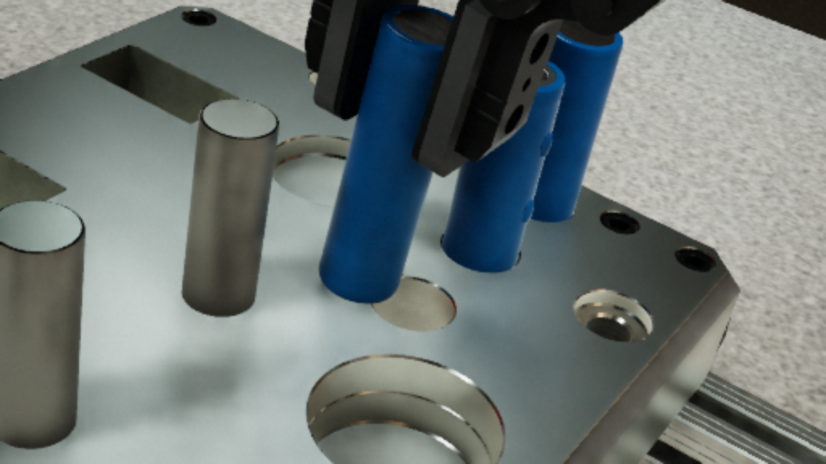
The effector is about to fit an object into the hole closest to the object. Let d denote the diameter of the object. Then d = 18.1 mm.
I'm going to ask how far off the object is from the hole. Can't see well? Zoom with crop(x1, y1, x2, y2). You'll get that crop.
crop(160, 30, 520, 390)
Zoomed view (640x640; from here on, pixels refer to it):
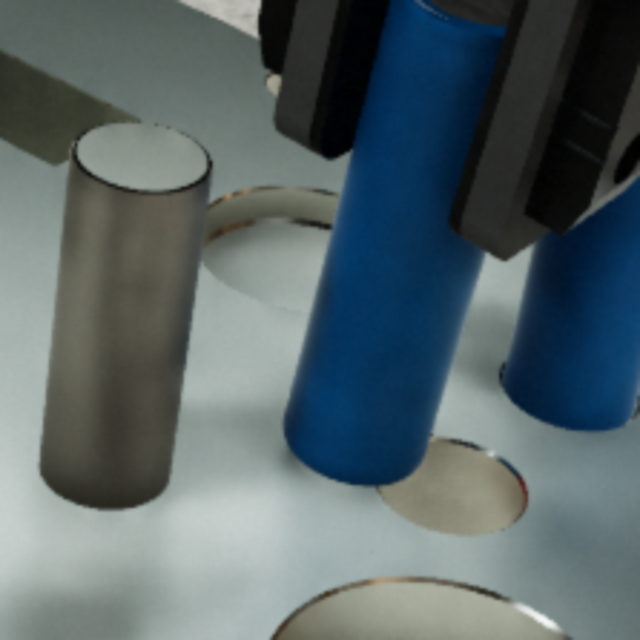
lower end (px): (352, 441)
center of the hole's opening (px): (451, 485)
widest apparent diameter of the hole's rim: 150 px
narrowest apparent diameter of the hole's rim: 90 px
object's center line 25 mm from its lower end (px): (398, 279)
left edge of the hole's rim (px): (377, 469)
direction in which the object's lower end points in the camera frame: [-0.24, 0.79, 0.57]
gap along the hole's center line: 2.0 mm
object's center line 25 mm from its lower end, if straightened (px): (386, 274)
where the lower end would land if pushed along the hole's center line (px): (350, 454)
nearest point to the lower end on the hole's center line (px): (454, 473)

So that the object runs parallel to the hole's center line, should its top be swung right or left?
left

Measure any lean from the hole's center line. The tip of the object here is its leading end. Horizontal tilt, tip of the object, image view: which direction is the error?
Left

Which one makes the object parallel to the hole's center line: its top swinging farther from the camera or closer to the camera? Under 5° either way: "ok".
ok

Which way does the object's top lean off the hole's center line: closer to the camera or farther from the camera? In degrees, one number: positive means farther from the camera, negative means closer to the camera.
-0.7

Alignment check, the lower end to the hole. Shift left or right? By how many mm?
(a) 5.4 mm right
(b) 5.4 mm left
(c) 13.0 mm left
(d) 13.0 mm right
d

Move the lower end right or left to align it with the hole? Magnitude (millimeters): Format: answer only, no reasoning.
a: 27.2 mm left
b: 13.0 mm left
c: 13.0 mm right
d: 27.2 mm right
c

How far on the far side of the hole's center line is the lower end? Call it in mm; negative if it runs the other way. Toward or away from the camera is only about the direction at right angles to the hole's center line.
2.0

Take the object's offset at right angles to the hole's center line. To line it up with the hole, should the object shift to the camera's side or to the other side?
the camera's side
